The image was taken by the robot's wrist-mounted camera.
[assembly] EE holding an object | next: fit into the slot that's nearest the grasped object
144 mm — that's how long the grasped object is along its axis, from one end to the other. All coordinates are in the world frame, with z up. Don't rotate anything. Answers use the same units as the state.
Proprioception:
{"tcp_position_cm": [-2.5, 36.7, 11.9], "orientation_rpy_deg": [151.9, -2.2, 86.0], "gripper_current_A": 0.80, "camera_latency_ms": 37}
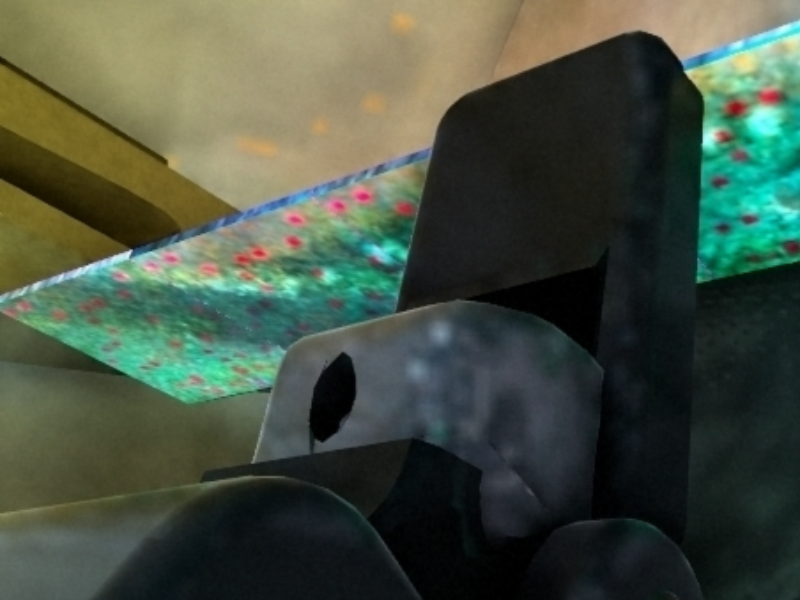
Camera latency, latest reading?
37 ms
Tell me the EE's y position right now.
36.7 cm
